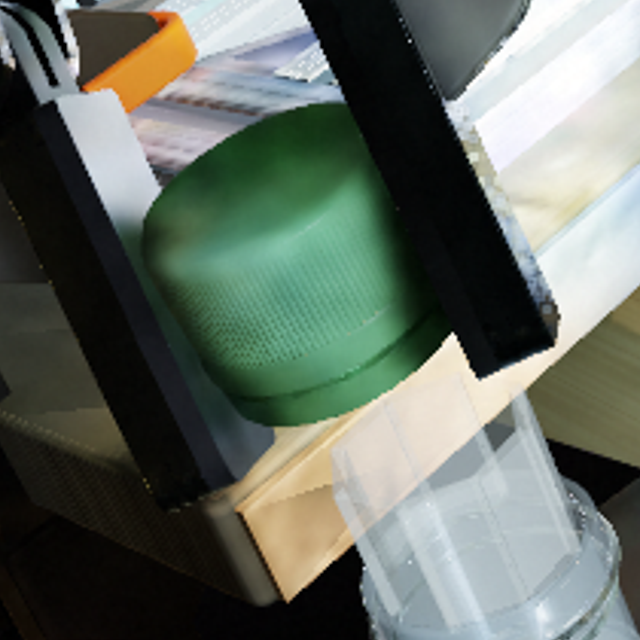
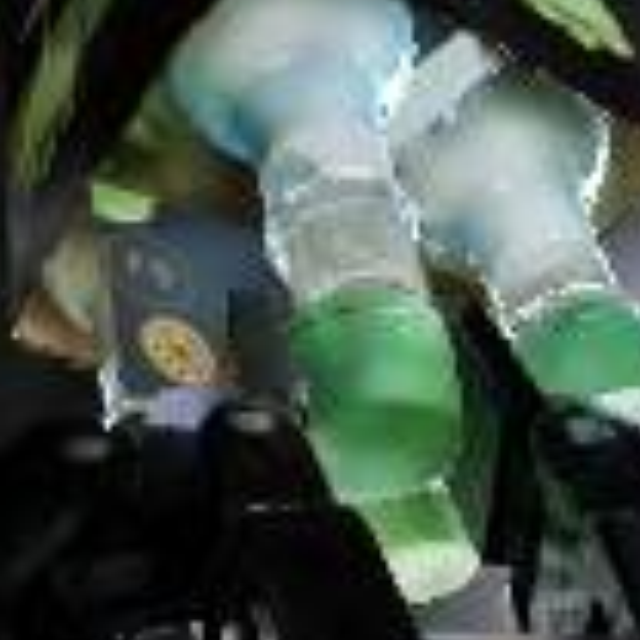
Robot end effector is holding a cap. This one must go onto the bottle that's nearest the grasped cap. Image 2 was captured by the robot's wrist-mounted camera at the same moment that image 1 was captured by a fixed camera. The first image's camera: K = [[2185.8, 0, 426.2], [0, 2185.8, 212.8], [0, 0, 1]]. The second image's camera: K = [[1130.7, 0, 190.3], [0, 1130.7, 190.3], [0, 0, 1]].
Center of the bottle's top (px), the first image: (428, 439)
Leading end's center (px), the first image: (347, 336)
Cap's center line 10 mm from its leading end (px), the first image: (298, 254)
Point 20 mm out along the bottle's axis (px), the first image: (352, 264)
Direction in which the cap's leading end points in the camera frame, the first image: [0.43, 0.77, 0.47]
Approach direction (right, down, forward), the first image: [0.34, 0.82, 0.45]
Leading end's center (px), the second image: (358, 343)
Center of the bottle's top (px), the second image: (364, 312)
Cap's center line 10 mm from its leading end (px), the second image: (366, 400)
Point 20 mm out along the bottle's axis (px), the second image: (394, 418)
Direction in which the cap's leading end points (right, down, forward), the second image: [0.00, -0.70, 0.72]
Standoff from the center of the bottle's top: 10 mm
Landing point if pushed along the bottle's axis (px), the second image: (344, 291)
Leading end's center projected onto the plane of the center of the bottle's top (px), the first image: (386, 422)
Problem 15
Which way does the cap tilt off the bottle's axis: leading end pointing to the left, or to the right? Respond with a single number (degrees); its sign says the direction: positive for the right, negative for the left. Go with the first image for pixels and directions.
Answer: 6
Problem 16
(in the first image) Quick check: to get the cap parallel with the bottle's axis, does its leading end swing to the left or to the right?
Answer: Left
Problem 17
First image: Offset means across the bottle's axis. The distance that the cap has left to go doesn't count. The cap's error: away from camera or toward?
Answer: Away from the camera.
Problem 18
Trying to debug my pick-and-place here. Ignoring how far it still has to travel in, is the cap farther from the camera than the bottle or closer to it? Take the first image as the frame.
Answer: Farther
